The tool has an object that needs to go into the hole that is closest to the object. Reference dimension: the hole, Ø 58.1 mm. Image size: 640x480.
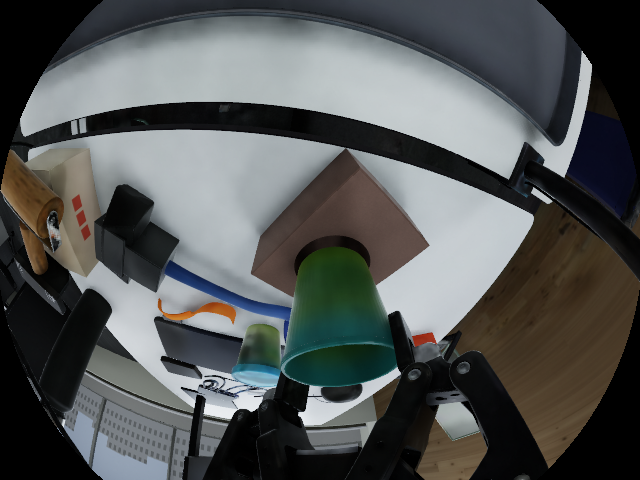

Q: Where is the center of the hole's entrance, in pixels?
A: (332, 266)
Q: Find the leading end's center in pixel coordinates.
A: (332, 272)
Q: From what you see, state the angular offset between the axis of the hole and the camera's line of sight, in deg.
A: 44
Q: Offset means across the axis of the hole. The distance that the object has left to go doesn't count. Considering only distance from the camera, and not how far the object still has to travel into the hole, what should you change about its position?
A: Move it closer to the camera
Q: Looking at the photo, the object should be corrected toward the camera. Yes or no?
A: Yes
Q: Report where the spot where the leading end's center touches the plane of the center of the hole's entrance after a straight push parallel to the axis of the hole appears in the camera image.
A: (332, 269)
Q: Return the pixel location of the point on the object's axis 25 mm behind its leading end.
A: (335, 298)
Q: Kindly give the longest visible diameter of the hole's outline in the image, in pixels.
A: 77
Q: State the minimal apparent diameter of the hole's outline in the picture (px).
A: 56
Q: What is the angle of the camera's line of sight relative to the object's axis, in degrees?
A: 44
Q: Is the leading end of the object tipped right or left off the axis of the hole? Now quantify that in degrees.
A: 1° right
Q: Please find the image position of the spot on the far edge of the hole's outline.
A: (336, 291)
